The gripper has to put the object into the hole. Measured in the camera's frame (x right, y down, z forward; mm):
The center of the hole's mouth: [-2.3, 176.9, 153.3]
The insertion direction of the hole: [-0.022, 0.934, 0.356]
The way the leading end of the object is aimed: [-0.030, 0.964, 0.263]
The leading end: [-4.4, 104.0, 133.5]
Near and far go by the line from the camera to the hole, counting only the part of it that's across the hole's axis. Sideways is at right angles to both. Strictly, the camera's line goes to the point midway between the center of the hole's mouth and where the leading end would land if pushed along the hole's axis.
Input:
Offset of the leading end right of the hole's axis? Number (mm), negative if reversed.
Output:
-3.8

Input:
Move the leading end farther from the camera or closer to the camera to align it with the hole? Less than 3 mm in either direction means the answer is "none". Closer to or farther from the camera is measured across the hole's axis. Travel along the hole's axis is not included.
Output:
closer

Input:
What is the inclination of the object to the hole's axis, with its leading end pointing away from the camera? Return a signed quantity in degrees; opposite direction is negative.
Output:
-6
